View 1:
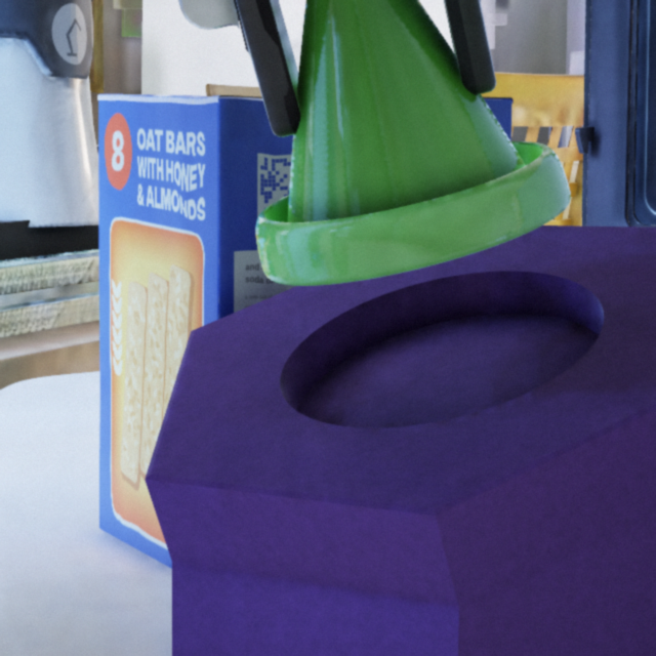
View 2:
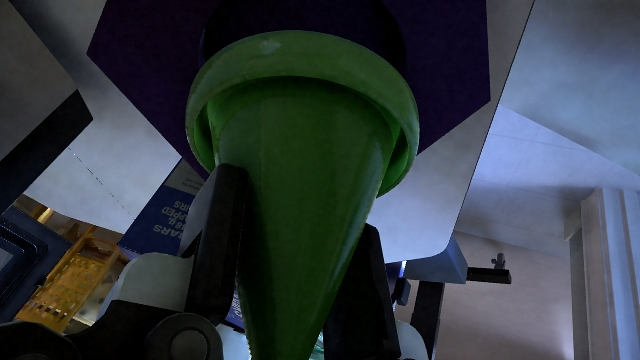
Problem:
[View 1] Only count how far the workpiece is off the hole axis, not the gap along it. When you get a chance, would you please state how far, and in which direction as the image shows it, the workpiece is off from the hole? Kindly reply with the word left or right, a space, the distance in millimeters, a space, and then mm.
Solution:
right 0.9 mm

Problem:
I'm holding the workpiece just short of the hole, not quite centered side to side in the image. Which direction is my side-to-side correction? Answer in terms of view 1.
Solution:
Leftward.

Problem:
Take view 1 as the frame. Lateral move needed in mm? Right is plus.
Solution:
-0.9 mm

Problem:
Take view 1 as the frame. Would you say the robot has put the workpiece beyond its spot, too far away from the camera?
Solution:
No

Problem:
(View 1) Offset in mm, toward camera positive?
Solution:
1.0 mm

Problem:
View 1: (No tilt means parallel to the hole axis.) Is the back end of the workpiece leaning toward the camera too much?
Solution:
No

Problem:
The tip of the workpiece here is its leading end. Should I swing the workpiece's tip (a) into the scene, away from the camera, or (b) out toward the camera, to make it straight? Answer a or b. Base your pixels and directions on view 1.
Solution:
a
